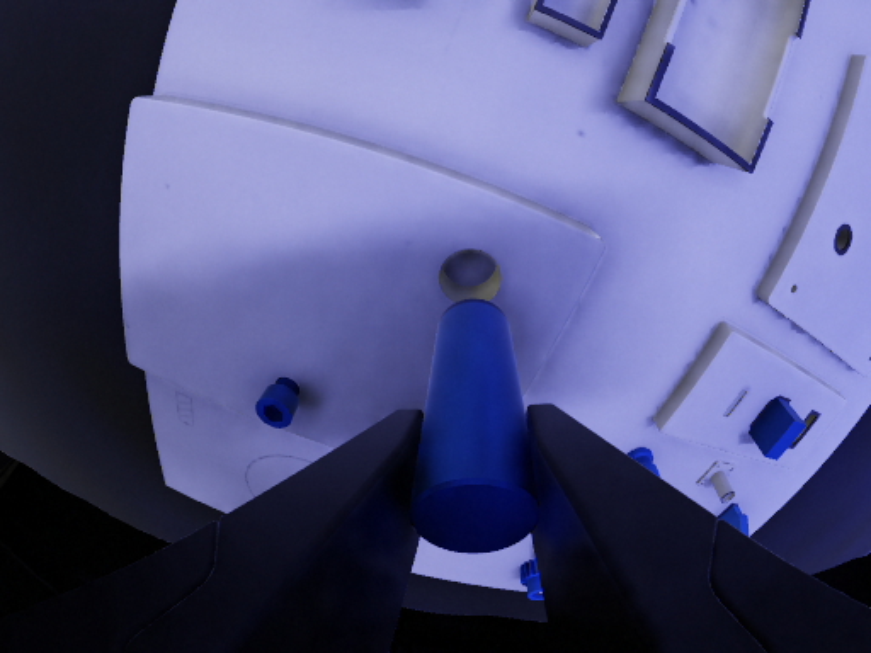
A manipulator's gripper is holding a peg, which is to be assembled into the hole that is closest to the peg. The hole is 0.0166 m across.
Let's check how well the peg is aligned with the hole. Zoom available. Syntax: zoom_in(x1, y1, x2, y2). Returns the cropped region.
zoom_in(230, 160, 620, 550)
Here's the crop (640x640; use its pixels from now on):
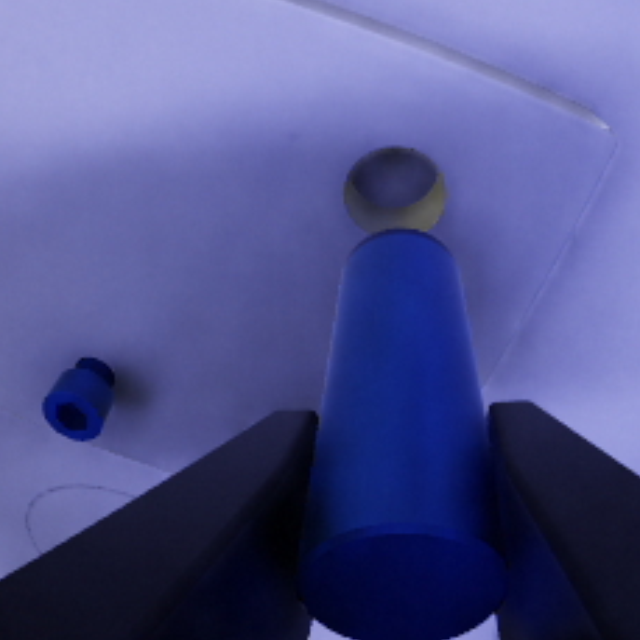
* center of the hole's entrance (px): [394, 195]
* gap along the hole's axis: 24.5 mm
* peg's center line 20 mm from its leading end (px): [401, 367]

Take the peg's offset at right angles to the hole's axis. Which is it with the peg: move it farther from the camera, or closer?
Move it closer to the camera, 2.5 mm.

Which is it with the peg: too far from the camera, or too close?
Too far from the camera, 2.5 mm.
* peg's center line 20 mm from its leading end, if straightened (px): [403, 371]
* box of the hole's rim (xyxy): [344, 147, 445, 241]
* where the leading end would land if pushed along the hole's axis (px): [397, 209]
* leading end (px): [400, 281]

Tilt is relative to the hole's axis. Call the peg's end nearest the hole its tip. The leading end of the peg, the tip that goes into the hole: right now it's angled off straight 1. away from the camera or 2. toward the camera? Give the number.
1

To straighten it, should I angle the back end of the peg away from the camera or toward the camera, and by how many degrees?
Away from the camera, 2 degrees
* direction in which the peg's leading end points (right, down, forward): [0.07, -0.46, 0.89]
